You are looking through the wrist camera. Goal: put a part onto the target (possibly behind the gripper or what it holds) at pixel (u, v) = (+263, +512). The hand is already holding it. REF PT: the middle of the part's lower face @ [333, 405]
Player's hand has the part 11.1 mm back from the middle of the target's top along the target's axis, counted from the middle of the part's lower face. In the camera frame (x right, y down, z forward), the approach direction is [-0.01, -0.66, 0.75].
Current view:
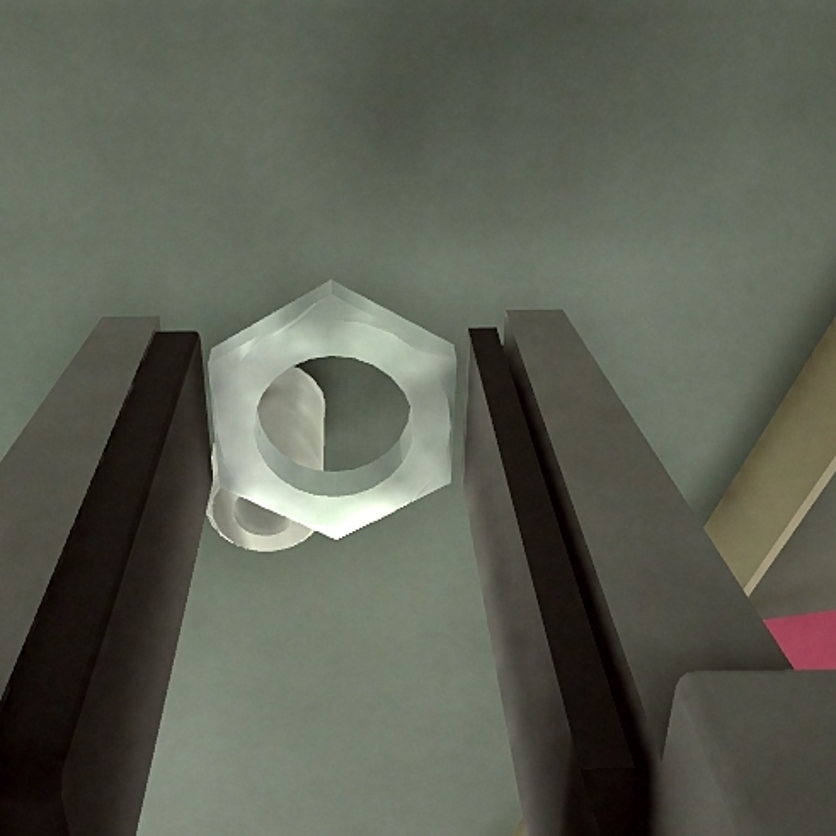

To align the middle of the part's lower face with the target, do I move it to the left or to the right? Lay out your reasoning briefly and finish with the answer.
Leading end at [333, 405], target at [263, 512]
Gap along the axis ≈ 11.1 mm
Pushed straight on, it lands at [334, 327]
Its miss has a component of 61.5 px to the right
Scale that way ≈ 11.47 px/mm
Offset = 61.5 / 11.47 = 5.4 mm
Answer: Left
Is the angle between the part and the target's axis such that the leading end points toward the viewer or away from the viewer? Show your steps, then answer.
Leading end at [333, 405]
10 mm back along its center line: [334, 476]
If it were straight, that would be at [333, 490]
The difference has a component of 13.7 px toward the viewer
At about 11.78 px/mm, that's 13.7 / 11.78 = 1.2 mm
Its rear end leans asin(1.2 / 10) = 7° that way, so its leading end points away from the viewer
Answer: Away
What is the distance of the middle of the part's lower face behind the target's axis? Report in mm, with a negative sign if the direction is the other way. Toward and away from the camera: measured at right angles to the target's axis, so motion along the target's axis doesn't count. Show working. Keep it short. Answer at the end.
Leading end at [333, 405], target at [263, 512]
Gap along the axis ≈ 11.1 mm
Pushed straight on, it lands at [334, 327]
Its miss has a component of 187.1 px toward the viewer
Scale that way ≈ 9.38 px/mm
Offset = 187.1 / 9.38 = 19.9 mm
Answer: -19.9
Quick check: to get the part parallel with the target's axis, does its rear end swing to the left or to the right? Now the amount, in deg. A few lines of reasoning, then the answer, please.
Leading end at [333, 405]
10 mm back along its center line: [334, 476]
If it were straight, that would be at [333, 490]
The difference has a component of 0.6 px to the left
At about 14.99 px/mm, that's 0.6 / 14.99 = 0.0 mm
Its rear end leans asin(0.0 / 10) = 0° that way
Answer: 0°
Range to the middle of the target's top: 10.2 cm
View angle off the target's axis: 40°
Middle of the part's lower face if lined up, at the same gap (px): [257, 595]
